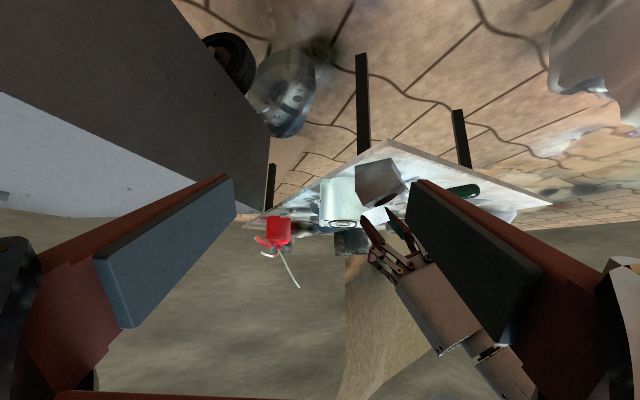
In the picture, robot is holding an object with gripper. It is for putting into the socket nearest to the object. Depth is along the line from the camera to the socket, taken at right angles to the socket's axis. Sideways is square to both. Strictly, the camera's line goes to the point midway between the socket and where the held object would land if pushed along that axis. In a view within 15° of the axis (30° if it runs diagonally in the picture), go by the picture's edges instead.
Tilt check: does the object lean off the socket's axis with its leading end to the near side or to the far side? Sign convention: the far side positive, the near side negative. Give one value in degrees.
-9
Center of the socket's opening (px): (385, 200)
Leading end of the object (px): (372, 209)
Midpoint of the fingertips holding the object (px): (373, 215)
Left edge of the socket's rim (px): (374, 206)
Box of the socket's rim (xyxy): [374, 193, 396, 206]
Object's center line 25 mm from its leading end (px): (378, 223)
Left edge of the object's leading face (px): (362, 213)
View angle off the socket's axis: 76°
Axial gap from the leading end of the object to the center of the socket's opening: 4.2 mm
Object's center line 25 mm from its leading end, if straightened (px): (379, 222)
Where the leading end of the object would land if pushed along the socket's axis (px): (371, 207)
